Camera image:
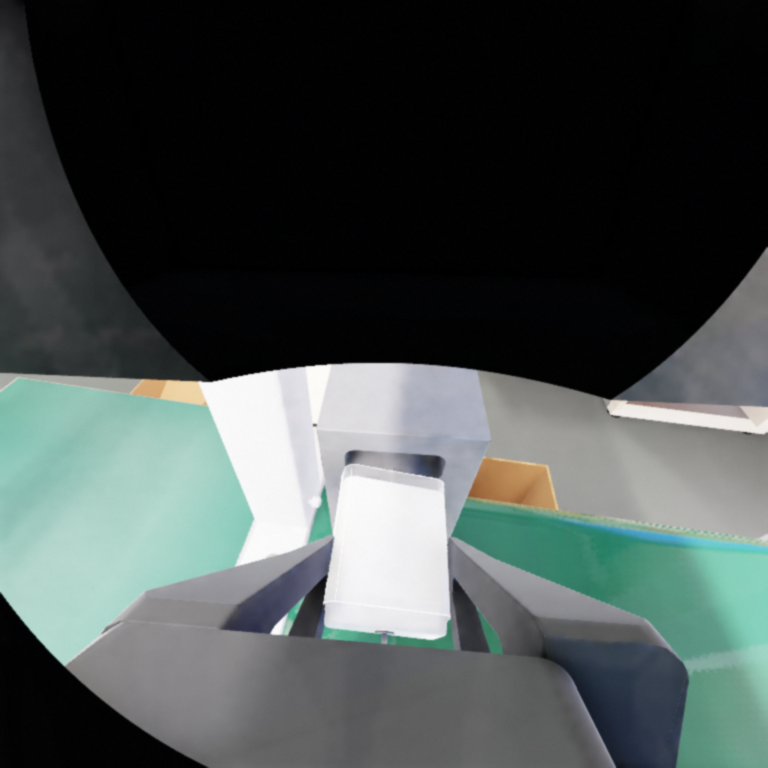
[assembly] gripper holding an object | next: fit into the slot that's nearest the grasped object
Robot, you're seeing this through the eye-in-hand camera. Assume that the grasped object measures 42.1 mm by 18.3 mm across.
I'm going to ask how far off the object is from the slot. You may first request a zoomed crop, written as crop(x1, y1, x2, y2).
crop(220, 430, 490, 700)
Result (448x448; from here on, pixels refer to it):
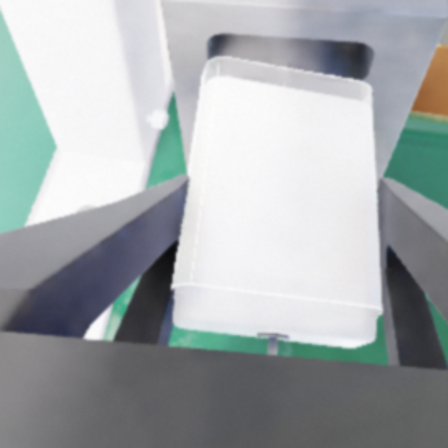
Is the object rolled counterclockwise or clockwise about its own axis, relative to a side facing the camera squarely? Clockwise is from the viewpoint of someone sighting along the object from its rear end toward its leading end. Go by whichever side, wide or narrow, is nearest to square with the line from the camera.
Clockwise
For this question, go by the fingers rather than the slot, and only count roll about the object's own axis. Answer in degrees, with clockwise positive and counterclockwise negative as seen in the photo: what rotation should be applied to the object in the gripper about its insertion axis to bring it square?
-15°
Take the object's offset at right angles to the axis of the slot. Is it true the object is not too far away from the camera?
Yes
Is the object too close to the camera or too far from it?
Too close
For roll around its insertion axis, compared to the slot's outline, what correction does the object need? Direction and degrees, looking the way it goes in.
Counterclockwise 12°
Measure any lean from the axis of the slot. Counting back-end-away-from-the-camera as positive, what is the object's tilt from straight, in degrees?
3 degrees
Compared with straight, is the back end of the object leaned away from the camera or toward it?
Away from the camera
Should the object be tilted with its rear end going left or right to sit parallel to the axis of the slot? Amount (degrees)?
1 degree right
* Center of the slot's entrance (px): [289, 59]
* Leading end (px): [287, 63]
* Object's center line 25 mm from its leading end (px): [282, 161]
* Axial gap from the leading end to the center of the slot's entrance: 2.3 mm
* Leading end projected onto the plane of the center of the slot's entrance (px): [287, 55]
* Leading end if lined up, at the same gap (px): [289, 66]
